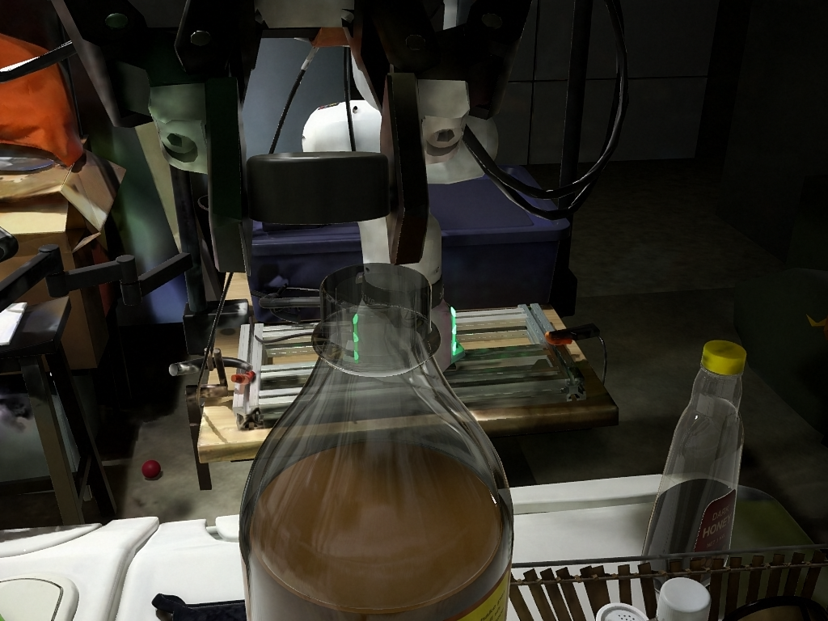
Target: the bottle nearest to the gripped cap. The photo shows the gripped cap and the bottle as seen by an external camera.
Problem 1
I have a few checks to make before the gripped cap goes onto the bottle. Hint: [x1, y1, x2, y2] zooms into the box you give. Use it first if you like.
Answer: [70, 40, 470, 440]
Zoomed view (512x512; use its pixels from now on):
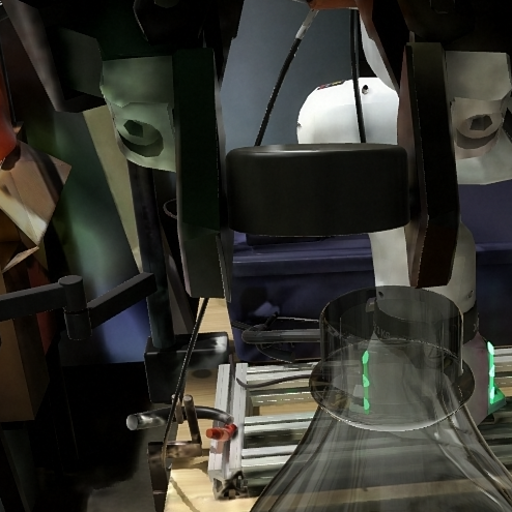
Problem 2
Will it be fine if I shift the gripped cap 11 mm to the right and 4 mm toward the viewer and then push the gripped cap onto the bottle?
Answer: Not yet. Tilt the gripped cap's back end 12.4° toward the viewer, pivoting on its lower end. Then make that move, and guide it straight on.
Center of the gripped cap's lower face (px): (320, 224)
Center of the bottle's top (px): (390, 310)
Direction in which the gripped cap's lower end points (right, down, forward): [0.02, 0.97, 0.24]
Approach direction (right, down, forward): [0.00, 0.90, 0.44]
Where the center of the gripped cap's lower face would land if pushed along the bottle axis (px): (324, 303)
